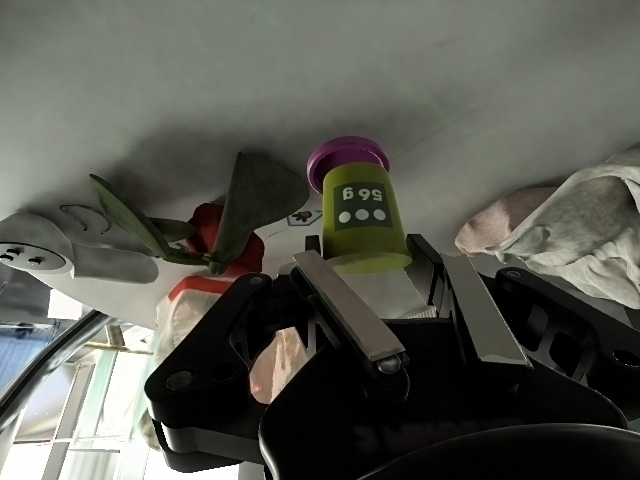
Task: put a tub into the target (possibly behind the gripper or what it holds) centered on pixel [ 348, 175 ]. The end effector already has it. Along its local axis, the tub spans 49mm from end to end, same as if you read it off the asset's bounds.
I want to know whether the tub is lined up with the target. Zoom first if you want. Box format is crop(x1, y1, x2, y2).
crop(230, 90, 490, 350)
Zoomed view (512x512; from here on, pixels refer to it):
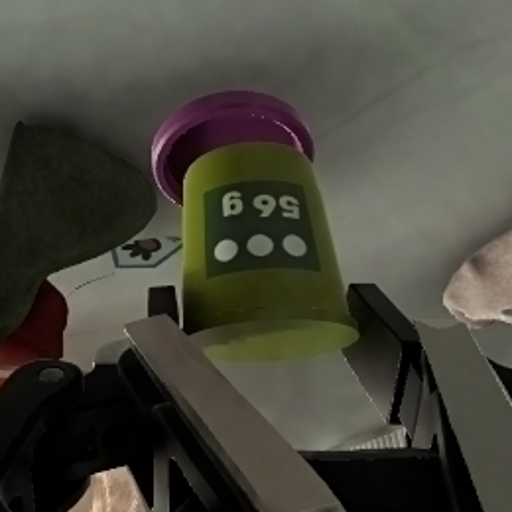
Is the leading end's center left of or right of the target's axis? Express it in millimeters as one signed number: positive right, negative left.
4
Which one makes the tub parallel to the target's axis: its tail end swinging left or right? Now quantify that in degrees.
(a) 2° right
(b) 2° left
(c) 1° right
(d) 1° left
a
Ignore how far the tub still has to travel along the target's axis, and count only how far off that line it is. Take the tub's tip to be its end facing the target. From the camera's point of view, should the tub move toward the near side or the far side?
Toward the far side.
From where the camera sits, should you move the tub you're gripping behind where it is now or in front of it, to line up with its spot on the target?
Behind
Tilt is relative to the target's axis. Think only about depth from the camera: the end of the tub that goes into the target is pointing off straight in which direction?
Toward the camera
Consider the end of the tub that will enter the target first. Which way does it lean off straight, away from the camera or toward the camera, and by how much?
Toward the camera, 13°
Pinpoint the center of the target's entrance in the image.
(233, 168)
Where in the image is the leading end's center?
(248, 175)
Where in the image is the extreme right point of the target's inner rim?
(302, 158)
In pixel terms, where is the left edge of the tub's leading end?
(183, 181)
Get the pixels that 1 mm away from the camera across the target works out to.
2.2
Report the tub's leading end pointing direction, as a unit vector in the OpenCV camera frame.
[-0.03, -0.95, 0.31]
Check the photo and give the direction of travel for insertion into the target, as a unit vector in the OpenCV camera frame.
[-0.03, -0.86, 0.52]
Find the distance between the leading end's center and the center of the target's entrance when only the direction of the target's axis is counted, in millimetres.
12 mm
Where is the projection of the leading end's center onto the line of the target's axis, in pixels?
(236, 199)
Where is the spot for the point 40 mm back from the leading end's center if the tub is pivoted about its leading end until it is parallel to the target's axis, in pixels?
(262, 295)
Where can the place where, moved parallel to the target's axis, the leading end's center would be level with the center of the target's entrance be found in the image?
(244, 143)
